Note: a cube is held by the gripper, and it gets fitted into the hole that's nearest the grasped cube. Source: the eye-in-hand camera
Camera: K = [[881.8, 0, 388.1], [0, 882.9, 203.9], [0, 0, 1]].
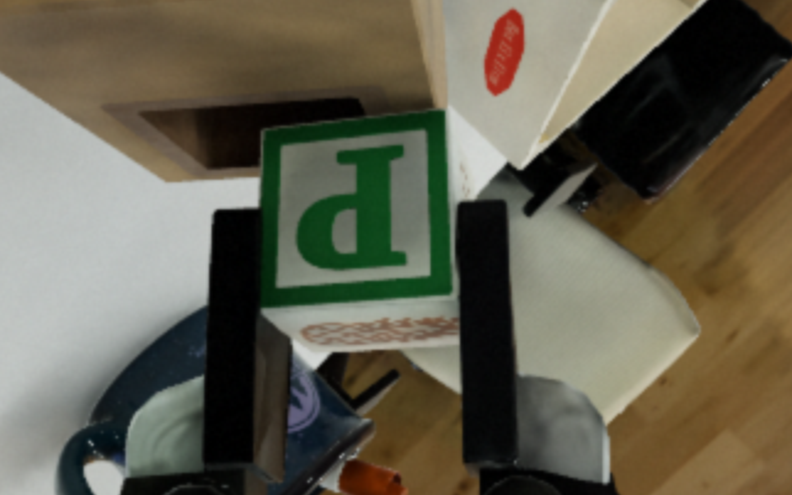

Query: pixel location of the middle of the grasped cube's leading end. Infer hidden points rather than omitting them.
(375, 155)

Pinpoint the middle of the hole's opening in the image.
(273, 137)

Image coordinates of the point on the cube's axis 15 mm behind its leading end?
(375, 240)

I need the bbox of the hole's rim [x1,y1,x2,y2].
[135, 96, 386, 169]

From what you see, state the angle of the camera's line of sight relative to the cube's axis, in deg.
65

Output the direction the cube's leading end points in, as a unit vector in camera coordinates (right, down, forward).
[-0.01, -0.93, 0.37]

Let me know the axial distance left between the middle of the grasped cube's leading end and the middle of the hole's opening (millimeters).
2.7

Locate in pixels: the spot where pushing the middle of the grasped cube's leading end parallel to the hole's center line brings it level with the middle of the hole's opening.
(374, 139)

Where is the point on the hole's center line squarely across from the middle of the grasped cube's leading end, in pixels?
(273, 153)

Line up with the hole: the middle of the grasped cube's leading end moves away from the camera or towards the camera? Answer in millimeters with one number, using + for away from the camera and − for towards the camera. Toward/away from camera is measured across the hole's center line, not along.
-1.3

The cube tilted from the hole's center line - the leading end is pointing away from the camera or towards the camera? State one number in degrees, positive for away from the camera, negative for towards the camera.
+8

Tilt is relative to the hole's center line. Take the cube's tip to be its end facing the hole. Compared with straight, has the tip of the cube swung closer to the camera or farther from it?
farther

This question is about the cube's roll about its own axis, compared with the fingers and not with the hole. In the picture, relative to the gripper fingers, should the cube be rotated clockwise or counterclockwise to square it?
It should be rotated clockwise.

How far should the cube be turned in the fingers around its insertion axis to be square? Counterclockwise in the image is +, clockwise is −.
-5°

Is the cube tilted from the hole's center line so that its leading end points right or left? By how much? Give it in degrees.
1 deg right

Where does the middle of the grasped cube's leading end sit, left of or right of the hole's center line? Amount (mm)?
16.7 mm right

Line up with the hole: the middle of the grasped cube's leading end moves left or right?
left

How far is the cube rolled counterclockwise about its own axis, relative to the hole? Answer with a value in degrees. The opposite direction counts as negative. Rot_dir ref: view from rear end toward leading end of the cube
+6

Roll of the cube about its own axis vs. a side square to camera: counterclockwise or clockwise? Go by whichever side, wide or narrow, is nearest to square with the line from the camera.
counterclockwise
